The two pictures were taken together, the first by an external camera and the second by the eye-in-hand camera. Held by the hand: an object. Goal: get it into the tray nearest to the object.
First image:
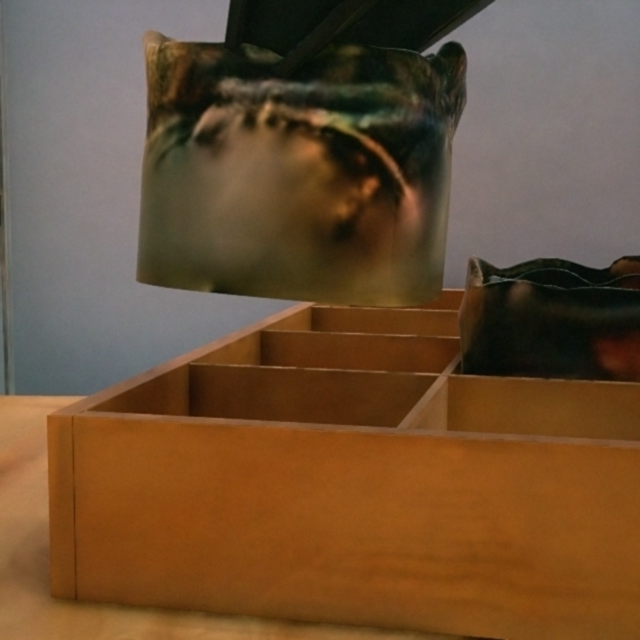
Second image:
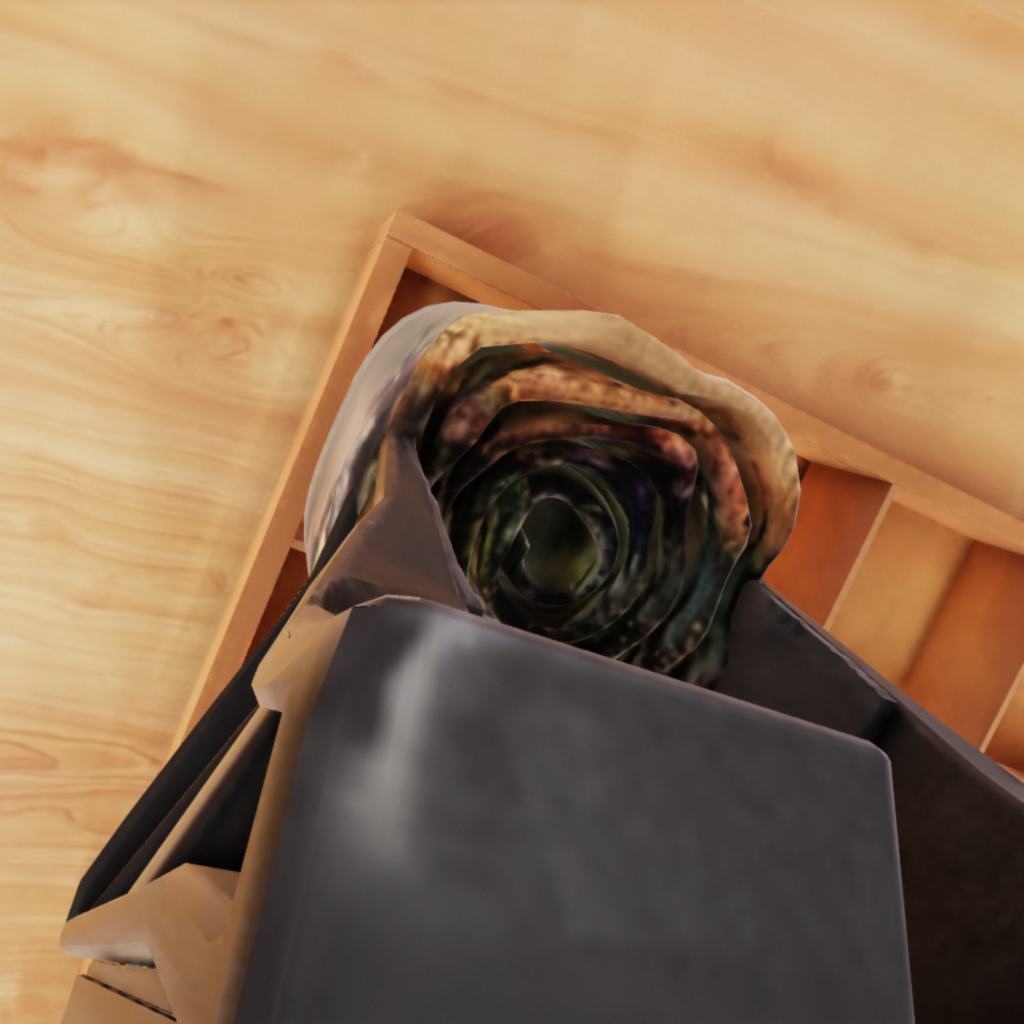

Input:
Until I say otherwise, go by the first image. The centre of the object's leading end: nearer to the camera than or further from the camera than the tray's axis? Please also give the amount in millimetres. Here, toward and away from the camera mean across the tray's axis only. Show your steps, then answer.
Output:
The first image: leading end at (294, 289), tray at (276, 392)
The second image: leading end at (489, 489), tray at (492, 454)
Let g be the gap along the axis, d the offset away from the first image's camera, and s the offset to the right in the first image
s ≈ 4.8 mm
In the first image it looks 28.2 mm out along the axis: 0.98 g + 0.18 d = 28.2
In the second image it looks 3.8 mm out along the axis: 0.27 g + 0.88 d + 0.39 s = 3.8
Solving: g = 30.1 mm, d = -7.0 mm
So: 7.0 mm nearer

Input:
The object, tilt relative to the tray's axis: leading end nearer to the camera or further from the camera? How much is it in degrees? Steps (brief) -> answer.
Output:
If it were straight, the object would be seen about 84° from end-on
It's seen about 85° from end-on
Its tail end leans 85 - 84 = 1° further from the camera, so its leading end points nearer to the camera
So: 1 degree nearer

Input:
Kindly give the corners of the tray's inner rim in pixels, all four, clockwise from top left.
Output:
(82, 413), (187, 363), (440, 375), (394, 430)

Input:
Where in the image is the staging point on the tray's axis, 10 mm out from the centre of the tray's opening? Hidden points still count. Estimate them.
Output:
(276, 357)

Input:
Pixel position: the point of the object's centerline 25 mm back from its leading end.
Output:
(300, 197)

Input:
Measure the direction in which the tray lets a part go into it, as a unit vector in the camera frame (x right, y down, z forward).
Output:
[-0.01, 0.99, 0.13]

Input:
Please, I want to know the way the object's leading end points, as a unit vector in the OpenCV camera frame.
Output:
[-0.07, 0.99, 0.11]

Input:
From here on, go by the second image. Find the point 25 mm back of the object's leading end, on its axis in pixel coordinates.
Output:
(517, 518)

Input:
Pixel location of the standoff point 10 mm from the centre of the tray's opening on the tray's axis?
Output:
(501, 460)

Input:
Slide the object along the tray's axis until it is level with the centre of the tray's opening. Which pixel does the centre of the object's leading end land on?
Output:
(464, 468)

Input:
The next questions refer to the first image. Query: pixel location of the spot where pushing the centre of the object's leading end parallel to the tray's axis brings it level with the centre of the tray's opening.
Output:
(293, 397)
